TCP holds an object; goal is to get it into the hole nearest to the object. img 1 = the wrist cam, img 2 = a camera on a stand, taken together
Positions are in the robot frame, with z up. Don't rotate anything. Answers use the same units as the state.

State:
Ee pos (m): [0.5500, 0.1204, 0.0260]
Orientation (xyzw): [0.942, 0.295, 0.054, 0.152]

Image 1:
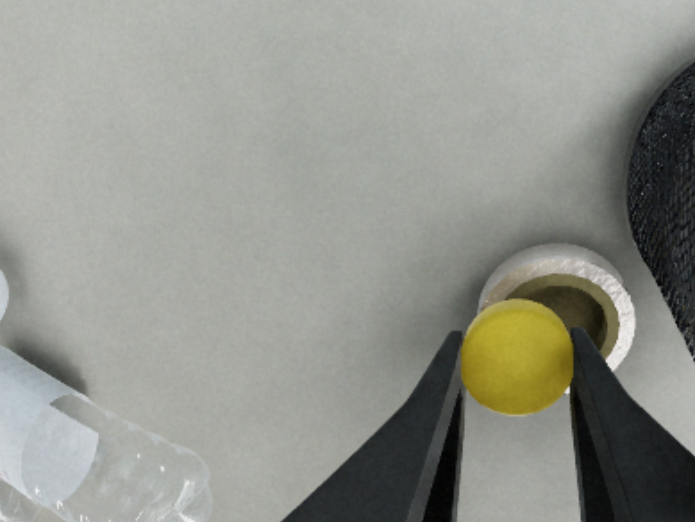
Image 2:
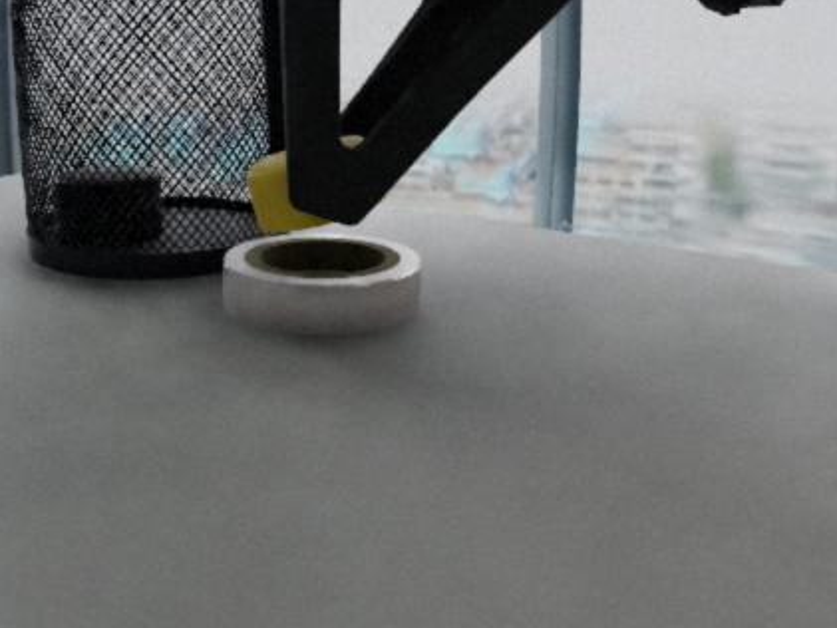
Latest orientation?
[0.942, 0.295, 0.054, 0.152]
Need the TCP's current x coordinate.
0.5500 m
